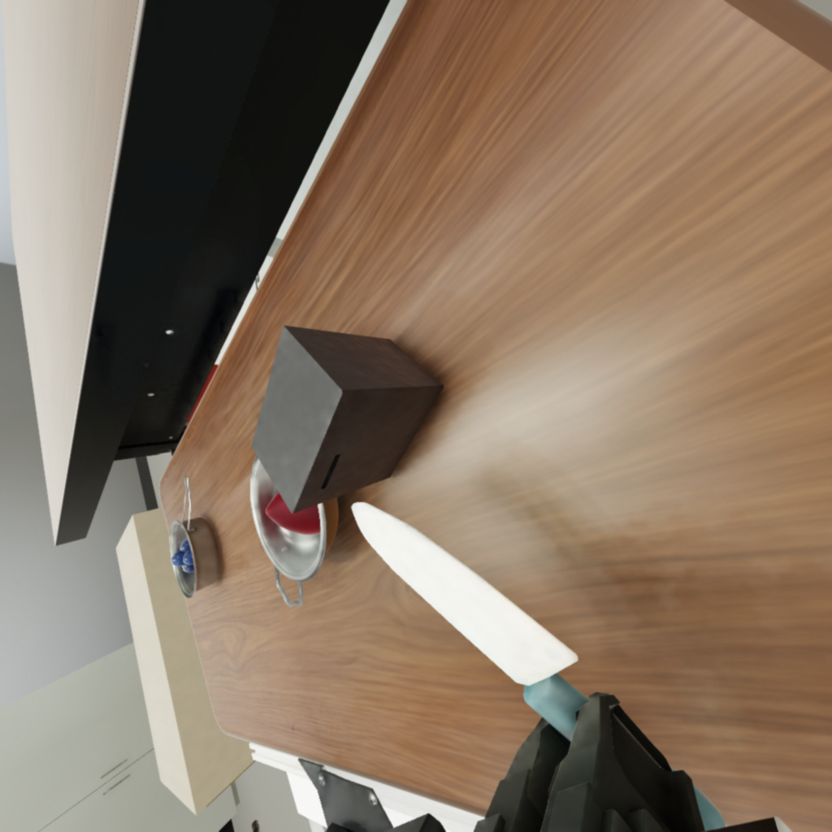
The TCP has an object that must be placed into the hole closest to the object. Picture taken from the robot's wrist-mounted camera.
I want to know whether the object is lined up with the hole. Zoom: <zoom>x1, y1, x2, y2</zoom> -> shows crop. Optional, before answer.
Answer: <zoom>110, 290, 610, 790</zoom>
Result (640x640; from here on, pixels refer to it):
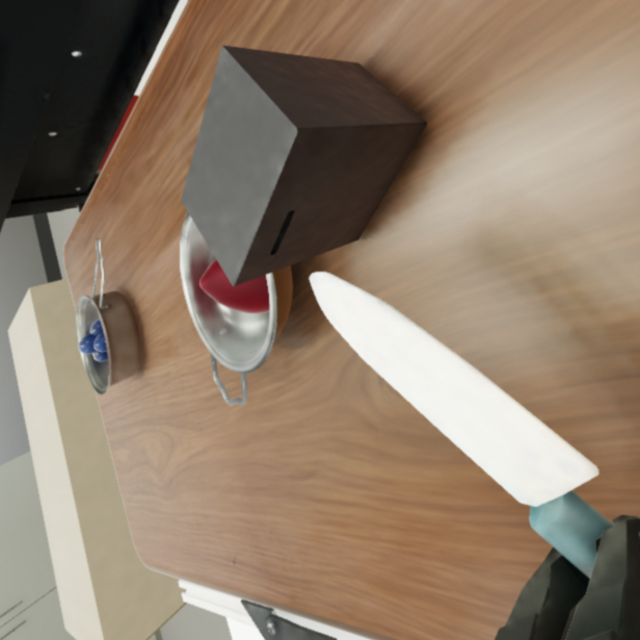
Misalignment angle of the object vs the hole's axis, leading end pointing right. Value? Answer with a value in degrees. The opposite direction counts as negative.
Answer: -12
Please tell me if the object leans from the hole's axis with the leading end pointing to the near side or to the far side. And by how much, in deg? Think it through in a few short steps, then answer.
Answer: If it were straight, the object would be seen about 69° from end-on
It's seen about 79° from end-on
Its tail end leans 79 - 69 = 10° to the far side, so its leading end points to the near side
=> near side, 10°
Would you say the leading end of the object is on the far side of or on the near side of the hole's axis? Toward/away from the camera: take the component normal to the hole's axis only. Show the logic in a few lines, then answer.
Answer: Leading end at [310, 274], hole at [282, 233]
Gap along the axis ≈ 25.3 mm
Pushed straight in, it lands at [267, 215]
Its miss has a component of 23.2 px to the near side
Scale that way ≈ 1.47 px/mm
Offset = 23.2 / 1.47 = 15.8 mm
=> near side
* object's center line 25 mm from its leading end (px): [376, 332]
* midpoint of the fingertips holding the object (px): [628, 565]
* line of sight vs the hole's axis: 62°
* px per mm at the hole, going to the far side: 1.3
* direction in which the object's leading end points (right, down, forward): [-0.78, -0.59, 0.21]
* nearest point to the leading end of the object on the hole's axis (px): [321, 288]
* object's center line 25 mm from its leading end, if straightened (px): [362, 345]
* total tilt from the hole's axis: 15°
